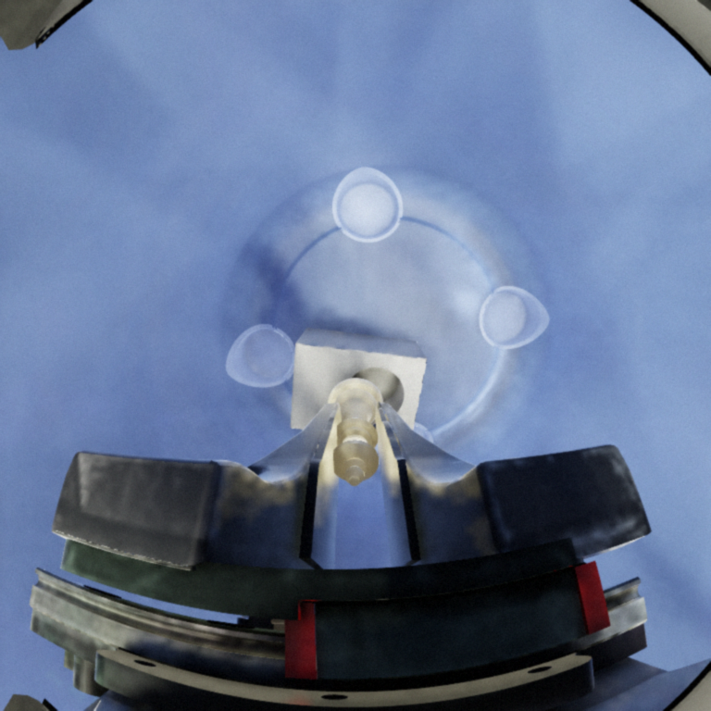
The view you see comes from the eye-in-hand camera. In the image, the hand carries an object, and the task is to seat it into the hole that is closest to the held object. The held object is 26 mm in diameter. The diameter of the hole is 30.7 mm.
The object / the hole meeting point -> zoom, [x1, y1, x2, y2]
[270, 310, 490, 530]
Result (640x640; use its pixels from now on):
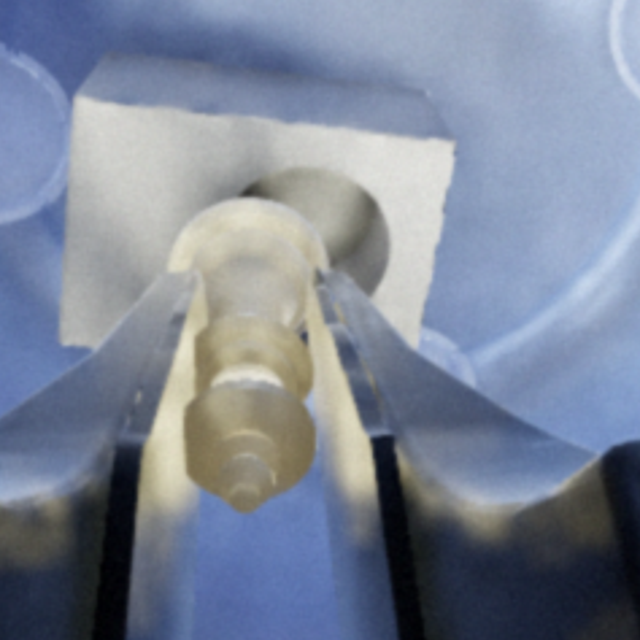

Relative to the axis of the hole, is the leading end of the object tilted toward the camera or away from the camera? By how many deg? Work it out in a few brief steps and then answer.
Leading end at x=248, y=271
50 mm back along its center line: x=246, y=446
If it were straight, that would be at x=244, y=440
The difference has a component of 5.4 px away from the camera
At about 7.03 px/mm, that's 5.4 / 7.03 = 0.8 mm
Its rear end leans asin(0.8 / 50) = 1° that way, so its leading end points toward the camera
So: toward, 1°

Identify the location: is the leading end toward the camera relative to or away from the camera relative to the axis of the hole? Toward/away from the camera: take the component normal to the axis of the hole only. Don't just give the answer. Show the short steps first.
Leading end at x=248, y=271, hole at x=304, y=249
Gap along the axis ≈ 15.9 mm
Pushed straight in, it lands at x=249, y=235
Its miss has a component of 16.4 px toward the camera
Scale that way ≈ 5.24 px/mm
Offset = 16.4 / 5.24 = 3.1 mm
So: toward

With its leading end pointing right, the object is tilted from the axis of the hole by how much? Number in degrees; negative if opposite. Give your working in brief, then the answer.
Leading end at x=248, y=271
50 mm back along its center line: x=246, y=446
If it were straight, that would be at x=244, y=440
The difference has a component of 1.1 px right
At about 8.52 px/mm, that's 1.1 / 8.52 = 0.1 mm
Its rear end leans asin(0.1 / 50) = 0° that way
So: 0

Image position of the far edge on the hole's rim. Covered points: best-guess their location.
x=306, y=326

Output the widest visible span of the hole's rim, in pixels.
173 px

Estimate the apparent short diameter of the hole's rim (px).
159 px

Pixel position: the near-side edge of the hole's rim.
x=301, y=166

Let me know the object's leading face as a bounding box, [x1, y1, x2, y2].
[169, 196, 328, 341]

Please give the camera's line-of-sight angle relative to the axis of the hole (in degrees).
23°

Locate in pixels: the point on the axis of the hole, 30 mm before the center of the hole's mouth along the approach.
x=312, y=325
